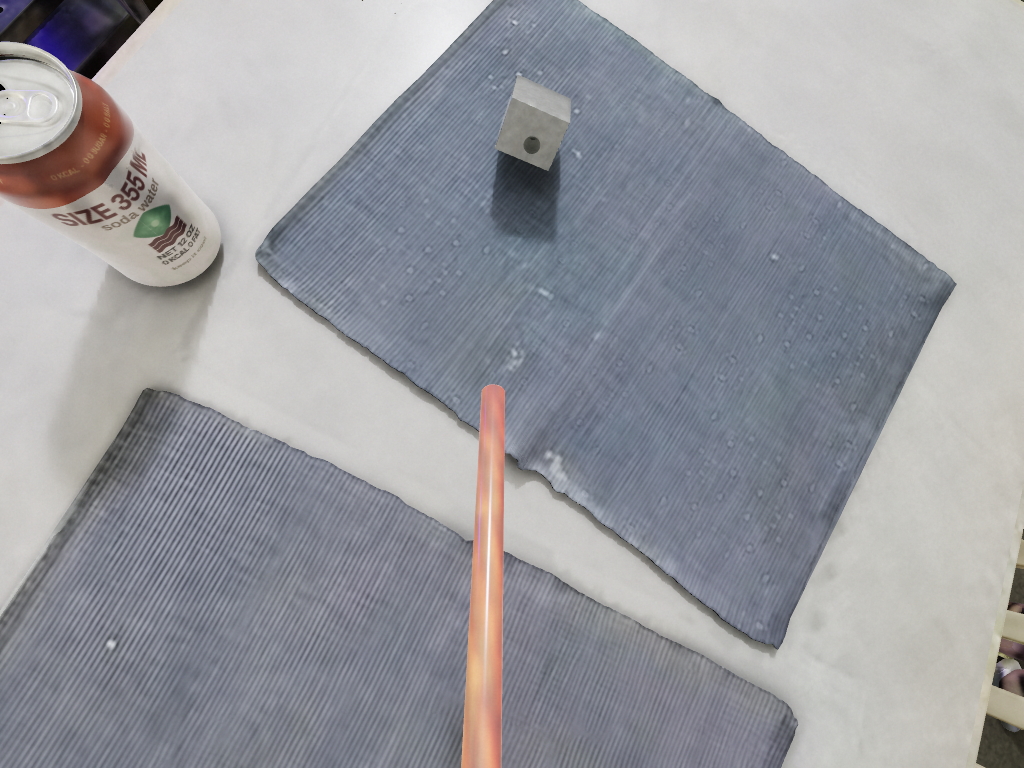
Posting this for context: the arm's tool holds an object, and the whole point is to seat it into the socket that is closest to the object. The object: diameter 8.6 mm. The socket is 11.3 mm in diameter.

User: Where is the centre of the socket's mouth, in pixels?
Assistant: (531, 145)

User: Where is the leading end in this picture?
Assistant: (493, 391)

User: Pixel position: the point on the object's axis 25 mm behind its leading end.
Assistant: (491, 448)

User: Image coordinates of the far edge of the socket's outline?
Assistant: (530, 153)

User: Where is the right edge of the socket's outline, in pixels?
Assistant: (540, 146)

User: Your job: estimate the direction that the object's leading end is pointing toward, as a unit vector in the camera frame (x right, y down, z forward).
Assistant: [0.00, -0.75, 0.67]

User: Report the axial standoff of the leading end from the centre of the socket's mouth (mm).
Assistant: 214

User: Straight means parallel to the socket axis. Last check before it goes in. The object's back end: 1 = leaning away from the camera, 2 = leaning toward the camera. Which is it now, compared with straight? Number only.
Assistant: 2

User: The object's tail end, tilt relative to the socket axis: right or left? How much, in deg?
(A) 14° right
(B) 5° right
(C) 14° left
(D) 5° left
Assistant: B

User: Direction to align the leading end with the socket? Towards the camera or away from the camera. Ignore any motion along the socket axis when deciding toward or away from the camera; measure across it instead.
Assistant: away

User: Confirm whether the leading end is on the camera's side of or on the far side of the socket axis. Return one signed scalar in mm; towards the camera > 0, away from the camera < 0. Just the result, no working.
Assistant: 3
